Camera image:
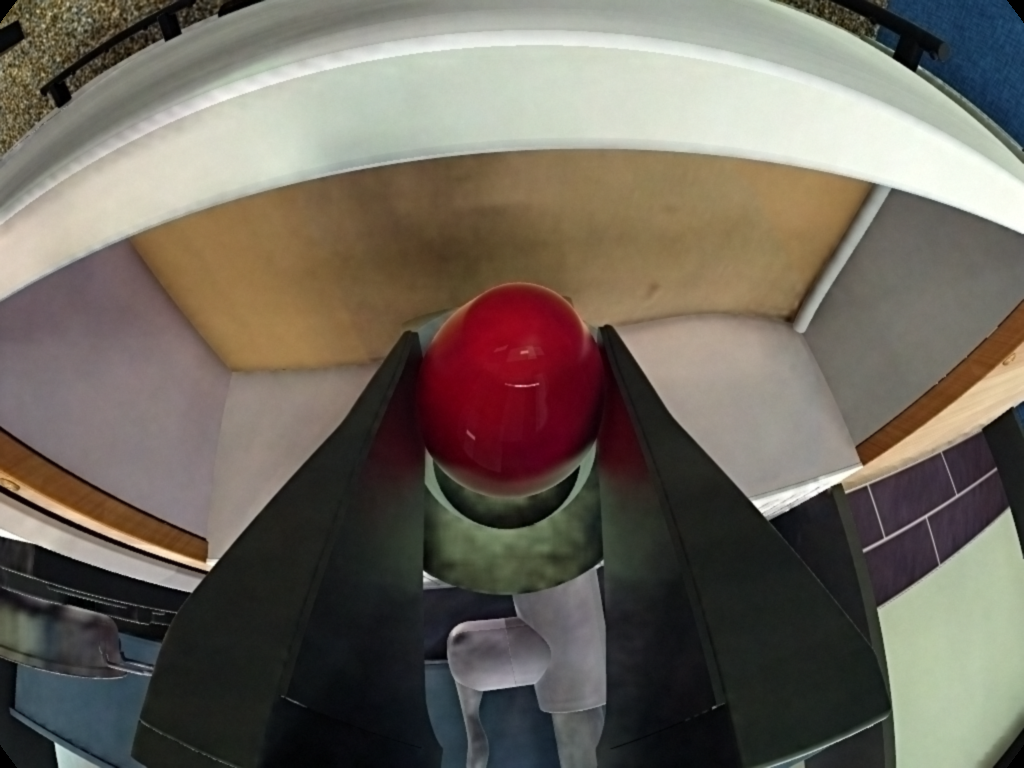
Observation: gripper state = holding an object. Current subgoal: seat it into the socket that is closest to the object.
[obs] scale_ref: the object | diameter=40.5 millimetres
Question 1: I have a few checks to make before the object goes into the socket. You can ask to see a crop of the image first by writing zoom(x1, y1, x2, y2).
zoom(310, 280, 650, 620)
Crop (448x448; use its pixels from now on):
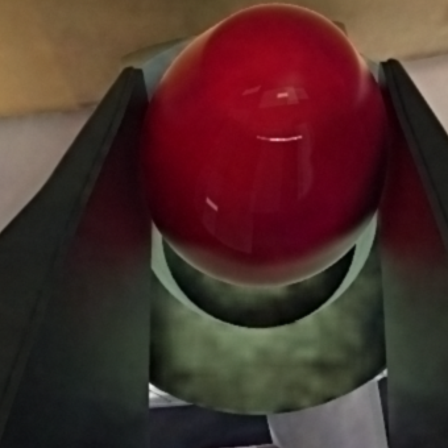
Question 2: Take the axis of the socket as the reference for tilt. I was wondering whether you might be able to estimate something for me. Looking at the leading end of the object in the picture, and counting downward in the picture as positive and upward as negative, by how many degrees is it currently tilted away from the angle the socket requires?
+4°
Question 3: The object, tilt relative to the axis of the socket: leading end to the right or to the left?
Left
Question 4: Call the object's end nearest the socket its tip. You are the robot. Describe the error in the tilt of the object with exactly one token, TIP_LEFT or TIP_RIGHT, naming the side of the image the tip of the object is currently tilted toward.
TIP_LEFT
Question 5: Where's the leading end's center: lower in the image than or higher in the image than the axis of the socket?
Higher
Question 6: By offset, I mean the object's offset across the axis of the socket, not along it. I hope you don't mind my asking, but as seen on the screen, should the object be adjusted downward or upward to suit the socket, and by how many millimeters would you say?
Downward, 4.3 mm
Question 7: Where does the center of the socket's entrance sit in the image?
(256, 205)
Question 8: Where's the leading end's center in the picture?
(259, 176)
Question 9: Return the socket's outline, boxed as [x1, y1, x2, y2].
[137, 95, 377, 327]
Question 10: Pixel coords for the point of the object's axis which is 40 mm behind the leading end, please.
(284, 56)
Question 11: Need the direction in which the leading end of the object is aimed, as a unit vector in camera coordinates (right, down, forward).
[-0.08, 0.40, 0.91]
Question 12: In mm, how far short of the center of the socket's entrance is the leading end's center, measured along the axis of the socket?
Can't tell exactly from nearly end-on: probably 0 to 7 mm. A look from the side would help.
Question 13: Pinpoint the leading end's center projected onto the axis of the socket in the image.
(256, 199)
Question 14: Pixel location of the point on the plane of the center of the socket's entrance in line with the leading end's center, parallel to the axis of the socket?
(260, 183)
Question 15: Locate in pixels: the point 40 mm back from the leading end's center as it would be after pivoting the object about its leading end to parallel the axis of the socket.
(253, 79)
